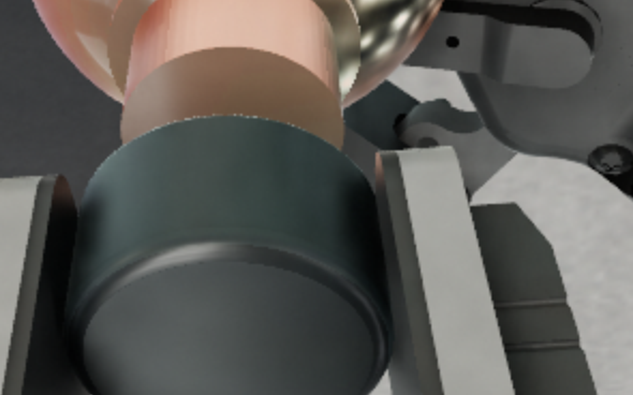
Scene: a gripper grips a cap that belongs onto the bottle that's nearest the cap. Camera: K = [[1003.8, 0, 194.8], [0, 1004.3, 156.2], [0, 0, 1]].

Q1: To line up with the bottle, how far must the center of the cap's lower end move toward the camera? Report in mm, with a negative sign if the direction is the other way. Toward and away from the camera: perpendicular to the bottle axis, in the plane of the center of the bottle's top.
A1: 0.4
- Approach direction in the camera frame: [0.04, -0.69, 0.72]

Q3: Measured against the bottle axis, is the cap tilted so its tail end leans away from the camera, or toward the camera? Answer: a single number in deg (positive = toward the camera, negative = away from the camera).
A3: 2
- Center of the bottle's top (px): [232, 136]
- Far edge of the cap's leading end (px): [226, 325]
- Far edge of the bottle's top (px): [230, 212]

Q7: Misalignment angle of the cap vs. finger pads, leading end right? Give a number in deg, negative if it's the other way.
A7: 1
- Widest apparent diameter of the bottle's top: 223 px
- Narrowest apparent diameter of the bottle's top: 165 px
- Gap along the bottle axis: 13.8 mm
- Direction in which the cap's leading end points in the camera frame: [0.03, -0.66, 0.75]
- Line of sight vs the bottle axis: 43°
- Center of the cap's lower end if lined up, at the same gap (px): [229, 227]
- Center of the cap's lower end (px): [228, 229]
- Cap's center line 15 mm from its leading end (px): [227, 347]
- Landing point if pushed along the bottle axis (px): [231, 138]
